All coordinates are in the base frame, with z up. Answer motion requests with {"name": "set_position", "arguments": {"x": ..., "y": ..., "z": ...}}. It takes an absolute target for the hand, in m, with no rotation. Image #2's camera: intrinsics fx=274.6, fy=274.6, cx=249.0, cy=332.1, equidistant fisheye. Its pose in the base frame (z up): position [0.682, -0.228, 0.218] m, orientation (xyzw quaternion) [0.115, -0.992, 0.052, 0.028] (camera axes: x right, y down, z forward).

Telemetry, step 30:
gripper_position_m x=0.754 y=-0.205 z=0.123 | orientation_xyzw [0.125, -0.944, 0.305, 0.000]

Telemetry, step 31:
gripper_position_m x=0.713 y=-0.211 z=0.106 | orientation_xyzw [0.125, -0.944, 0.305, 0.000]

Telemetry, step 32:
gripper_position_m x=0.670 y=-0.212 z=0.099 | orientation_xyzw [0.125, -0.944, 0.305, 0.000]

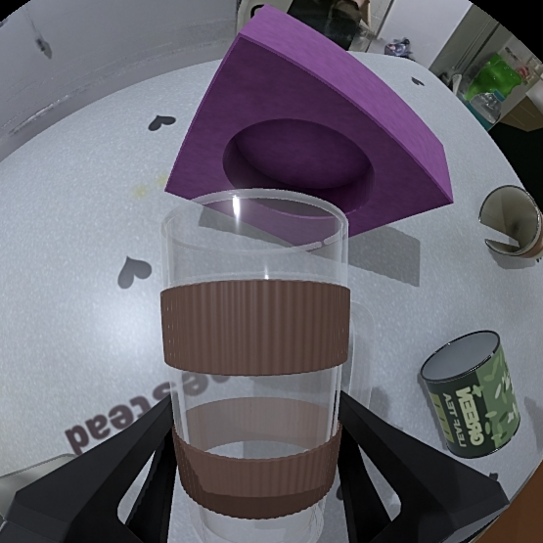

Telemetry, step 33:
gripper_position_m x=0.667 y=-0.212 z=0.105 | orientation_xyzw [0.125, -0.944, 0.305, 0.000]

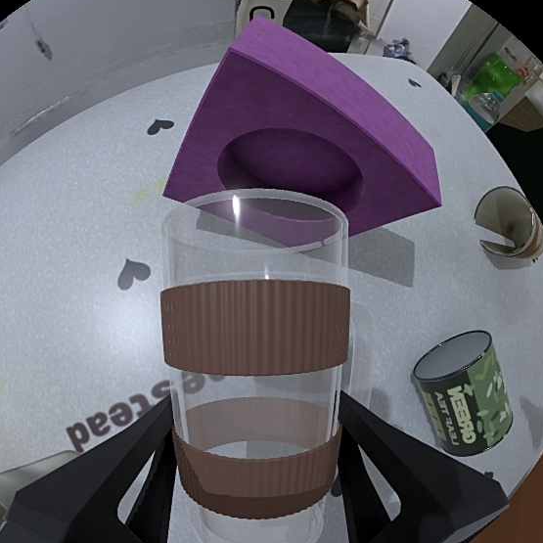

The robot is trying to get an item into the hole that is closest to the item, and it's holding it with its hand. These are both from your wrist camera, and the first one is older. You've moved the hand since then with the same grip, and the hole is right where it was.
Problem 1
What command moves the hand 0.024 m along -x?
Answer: {"name": "set_position", "arguments": {"x": 0.643, "y": -0.212, "z": 0.105}}
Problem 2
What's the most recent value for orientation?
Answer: [0.125, -0.944, 0.305, 0.000]
